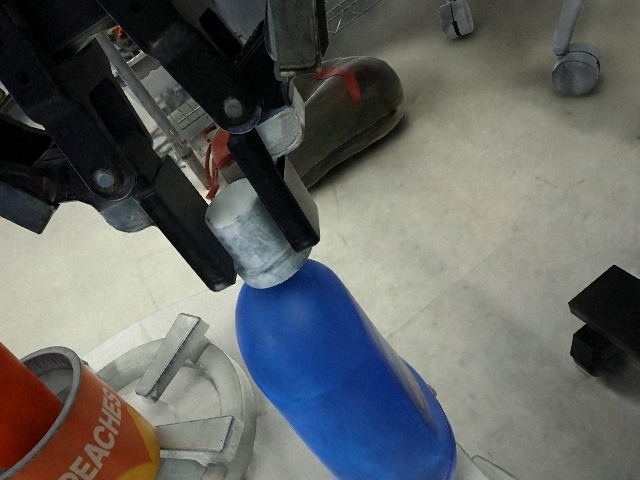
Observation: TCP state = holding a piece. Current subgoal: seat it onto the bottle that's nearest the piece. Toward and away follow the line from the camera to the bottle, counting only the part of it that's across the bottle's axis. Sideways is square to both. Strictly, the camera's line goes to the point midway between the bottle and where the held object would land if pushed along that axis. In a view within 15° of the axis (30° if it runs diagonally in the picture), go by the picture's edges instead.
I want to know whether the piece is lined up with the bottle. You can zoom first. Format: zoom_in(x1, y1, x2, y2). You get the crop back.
zoom_in(190, 160, 350, 320)
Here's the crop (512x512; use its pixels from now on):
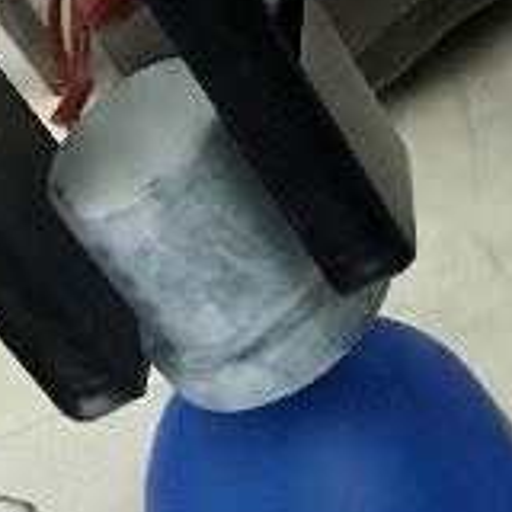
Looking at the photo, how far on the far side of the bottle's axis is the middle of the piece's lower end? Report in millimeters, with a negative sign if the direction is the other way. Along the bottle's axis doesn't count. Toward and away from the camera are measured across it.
0
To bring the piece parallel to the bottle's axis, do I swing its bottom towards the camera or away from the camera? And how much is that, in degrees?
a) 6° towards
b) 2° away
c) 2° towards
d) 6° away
b
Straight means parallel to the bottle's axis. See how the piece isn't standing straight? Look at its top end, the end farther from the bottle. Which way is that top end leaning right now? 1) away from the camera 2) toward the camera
1
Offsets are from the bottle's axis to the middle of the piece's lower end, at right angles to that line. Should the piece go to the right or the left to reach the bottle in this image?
The left
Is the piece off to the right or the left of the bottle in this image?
The right
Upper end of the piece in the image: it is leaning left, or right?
left
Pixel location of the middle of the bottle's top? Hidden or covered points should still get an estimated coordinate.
(243,394)
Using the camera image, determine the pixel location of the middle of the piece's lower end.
(281,304)
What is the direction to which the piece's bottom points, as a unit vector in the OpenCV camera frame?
[0.49, 0.63, 0.60]
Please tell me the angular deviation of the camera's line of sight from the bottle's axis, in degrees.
51°
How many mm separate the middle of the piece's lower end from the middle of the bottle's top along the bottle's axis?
6 mm
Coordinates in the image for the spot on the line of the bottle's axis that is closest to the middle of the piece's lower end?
(213,357)
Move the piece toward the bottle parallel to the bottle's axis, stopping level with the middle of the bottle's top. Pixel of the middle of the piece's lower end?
(309,342)
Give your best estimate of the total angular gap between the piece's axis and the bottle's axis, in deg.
4°
